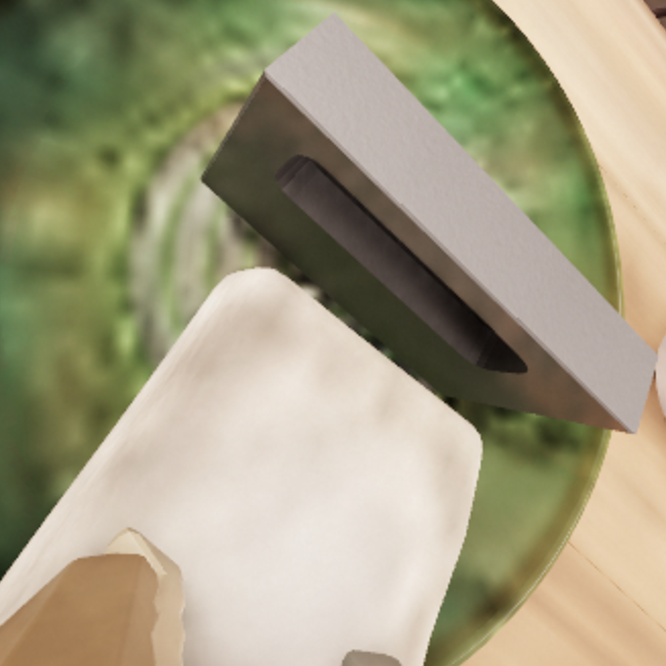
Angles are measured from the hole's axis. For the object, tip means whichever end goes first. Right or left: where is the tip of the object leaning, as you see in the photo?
left
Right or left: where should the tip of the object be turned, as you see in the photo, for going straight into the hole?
right
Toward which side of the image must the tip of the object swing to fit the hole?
Right
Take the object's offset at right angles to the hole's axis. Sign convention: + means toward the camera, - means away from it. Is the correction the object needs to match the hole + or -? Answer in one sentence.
The correction is +.
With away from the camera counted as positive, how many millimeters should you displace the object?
-5 mm
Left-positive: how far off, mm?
-4 mm
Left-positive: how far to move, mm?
4 mm
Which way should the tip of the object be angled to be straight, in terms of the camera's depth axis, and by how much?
Toward the camera, 2.1°
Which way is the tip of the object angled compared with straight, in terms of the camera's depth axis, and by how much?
Away from the camera, 2.1°
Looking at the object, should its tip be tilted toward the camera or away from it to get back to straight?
toward
